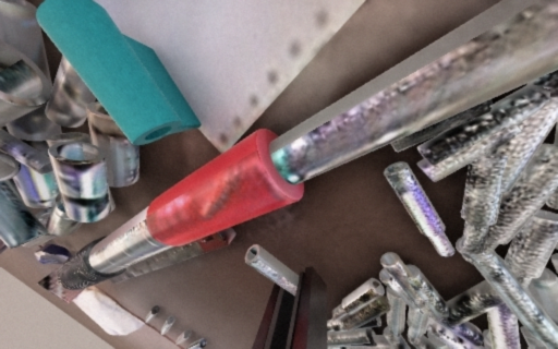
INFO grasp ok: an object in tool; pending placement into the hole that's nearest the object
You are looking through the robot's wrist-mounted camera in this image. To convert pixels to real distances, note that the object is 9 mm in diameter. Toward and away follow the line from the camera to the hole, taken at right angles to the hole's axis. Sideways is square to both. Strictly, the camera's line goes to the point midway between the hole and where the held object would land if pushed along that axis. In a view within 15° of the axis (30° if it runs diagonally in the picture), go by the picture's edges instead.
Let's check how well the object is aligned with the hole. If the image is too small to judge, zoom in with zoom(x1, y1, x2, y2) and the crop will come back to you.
zoom(30, 29, 350, 349)
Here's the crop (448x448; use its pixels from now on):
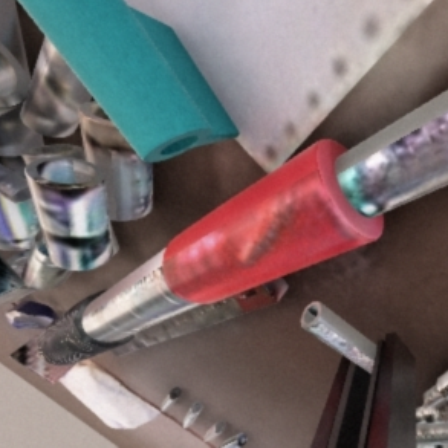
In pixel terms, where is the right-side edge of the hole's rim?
(199, 136)
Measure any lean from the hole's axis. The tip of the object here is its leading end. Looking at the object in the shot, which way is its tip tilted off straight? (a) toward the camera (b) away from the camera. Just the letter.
a
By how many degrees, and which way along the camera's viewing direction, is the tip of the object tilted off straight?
9.6° toward the camera
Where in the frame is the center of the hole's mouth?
(180, 145)
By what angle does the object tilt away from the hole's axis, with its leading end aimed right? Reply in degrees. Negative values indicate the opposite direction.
-14.1
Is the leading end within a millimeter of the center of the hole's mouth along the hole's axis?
No
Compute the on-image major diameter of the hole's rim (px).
42
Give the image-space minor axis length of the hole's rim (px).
10
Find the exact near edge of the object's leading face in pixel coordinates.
(317, 321)
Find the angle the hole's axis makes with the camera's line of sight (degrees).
76.7
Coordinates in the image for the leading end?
(310, 314)
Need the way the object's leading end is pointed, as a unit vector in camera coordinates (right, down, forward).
[-0.59, -0.67, -0.46]
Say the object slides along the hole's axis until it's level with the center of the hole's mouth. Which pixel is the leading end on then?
(186, 140)
